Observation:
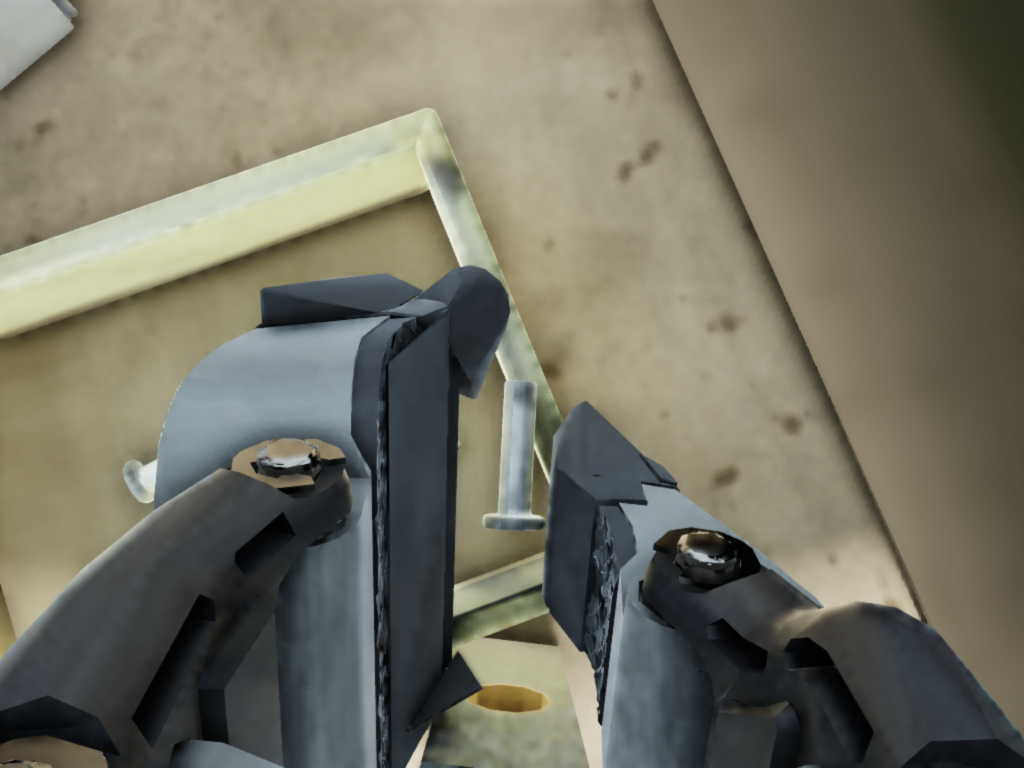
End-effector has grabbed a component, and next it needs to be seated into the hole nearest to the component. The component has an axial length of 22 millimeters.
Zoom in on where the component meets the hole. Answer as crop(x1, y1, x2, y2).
crop(180, 188, 760, 768)
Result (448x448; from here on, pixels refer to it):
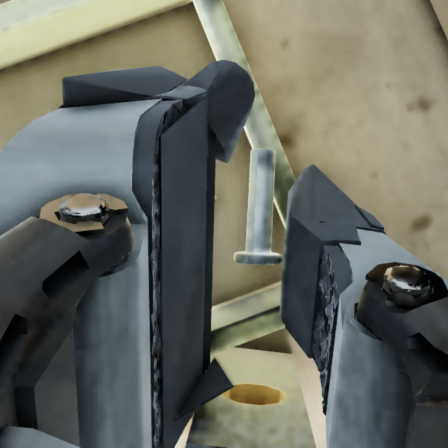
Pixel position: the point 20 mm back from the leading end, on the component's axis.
x=262, y=161
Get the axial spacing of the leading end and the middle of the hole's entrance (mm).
25.4 mm
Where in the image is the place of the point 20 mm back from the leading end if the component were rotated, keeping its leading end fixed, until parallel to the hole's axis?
x=269, y=162
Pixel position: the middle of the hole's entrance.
x=253, y=393
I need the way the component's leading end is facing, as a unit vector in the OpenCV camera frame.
[-0.05, 1.00, -0.07]
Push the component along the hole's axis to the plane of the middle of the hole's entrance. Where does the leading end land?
x=242, y=393
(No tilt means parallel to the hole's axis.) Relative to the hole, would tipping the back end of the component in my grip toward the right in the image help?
Yes
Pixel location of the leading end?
x=257, y=262
